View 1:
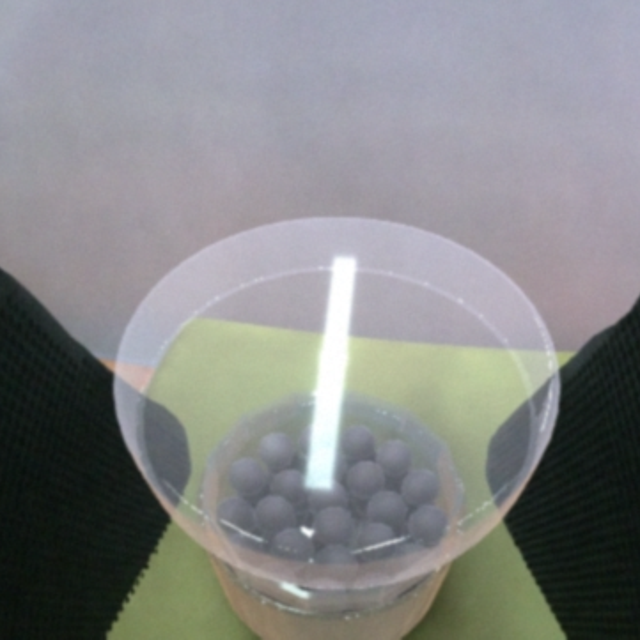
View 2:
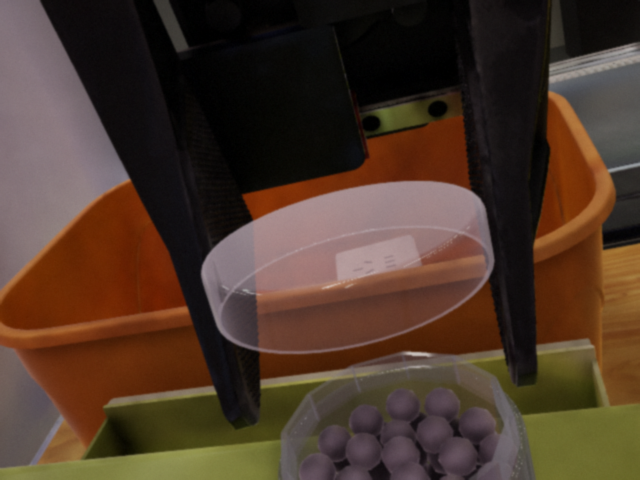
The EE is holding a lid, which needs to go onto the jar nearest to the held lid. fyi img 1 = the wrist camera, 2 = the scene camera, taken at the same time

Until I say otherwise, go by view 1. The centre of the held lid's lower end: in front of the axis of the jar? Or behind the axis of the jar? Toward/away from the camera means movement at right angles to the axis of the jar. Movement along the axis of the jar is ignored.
In front

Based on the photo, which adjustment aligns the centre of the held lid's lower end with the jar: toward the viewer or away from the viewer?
Away

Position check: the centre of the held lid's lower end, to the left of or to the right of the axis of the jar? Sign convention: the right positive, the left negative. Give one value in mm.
0.4

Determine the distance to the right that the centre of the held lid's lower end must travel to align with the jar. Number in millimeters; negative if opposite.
-0.4

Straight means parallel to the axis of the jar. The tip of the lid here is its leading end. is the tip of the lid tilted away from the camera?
yes

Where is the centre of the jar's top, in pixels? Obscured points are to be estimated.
(331, 480)

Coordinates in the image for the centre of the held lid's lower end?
(336, 392)

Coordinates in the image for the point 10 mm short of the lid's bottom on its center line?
(336, 347)

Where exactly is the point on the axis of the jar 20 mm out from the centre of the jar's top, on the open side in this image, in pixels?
(333, 418)

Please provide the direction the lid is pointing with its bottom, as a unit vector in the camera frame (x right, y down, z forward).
[-0.03, 0.84, 0.54]

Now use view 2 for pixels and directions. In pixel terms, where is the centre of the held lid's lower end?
(351, 280)

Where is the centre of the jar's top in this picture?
(391, 424)

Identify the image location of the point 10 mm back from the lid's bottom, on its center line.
(340, 237)

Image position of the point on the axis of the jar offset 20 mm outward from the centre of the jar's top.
(370, 352)

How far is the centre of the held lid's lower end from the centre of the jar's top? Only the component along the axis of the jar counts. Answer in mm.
34.2 mm

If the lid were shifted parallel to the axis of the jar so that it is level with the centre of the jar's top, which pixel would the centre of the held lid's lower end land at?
(388, 404)

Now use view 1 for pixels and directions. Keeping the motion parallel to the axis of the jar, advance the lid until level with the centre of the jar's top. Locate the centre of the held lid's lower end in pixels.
(333, 509)

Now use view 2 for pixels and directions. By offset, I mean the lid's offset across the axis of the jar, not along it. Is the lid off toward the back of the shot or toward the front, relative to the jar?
Toward the back
